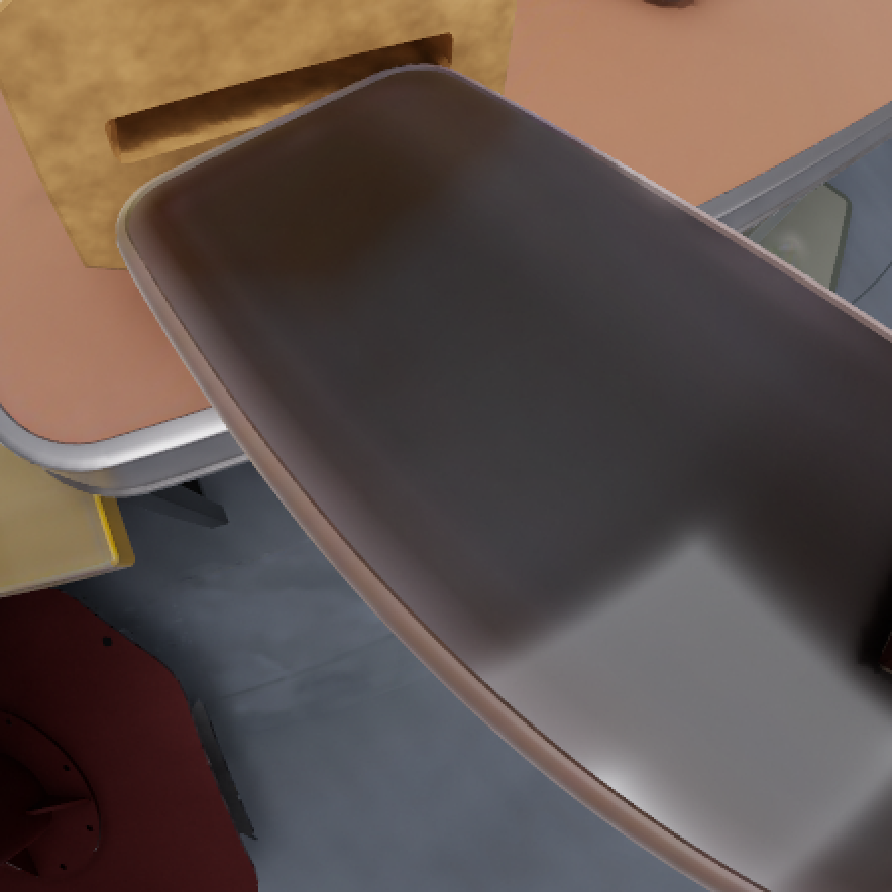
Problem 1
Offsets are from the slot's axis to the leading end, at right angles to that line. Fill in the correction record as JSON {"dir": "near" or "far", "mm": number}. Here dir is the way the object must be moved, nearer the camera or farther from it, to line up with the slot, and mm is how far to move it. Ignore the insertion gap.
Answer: {"dir": "near", "mm": 1}
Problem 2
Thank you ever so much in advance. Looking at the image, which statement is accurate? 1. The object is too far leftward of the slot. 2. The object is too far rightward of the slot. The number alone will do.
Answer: 1
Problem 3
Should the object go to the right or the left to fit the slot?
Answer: It should go to the right.
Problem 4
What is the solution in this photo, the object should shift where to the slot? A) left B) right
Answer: B
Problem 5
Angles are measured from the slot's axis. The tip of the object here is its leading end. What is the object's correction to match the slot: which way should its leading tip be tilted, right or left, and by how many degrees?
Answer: Right, 15 degrees
